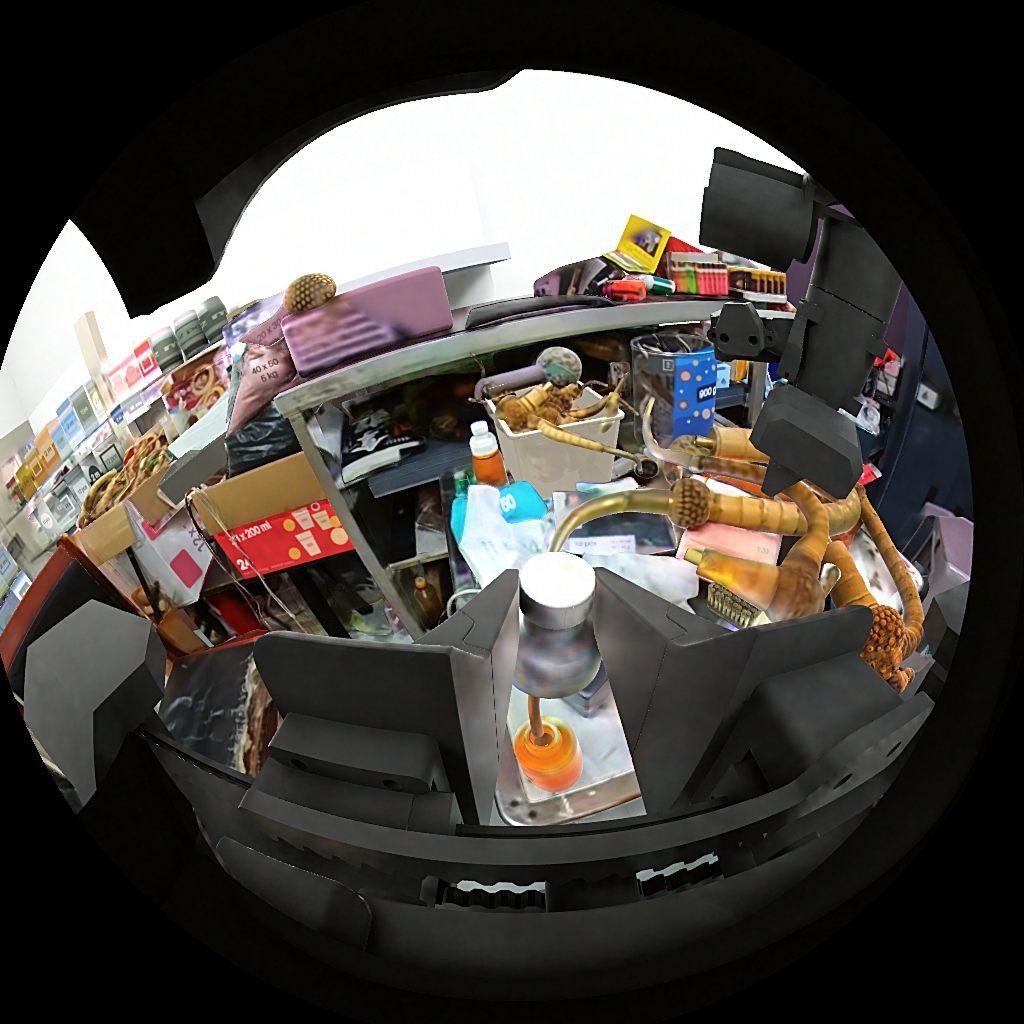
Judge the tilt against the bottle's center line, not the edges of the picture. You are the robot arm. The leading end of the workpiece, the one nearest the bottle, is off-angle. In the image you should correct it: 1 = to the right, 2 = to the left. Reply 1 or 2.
1
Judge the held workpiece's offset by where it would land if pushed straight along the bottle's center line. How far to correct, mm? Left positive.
-1.6 mm
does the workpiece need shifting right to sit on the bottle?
yes
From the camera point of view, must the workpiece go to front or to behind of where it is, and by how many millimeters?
To behind, 2.5 mm
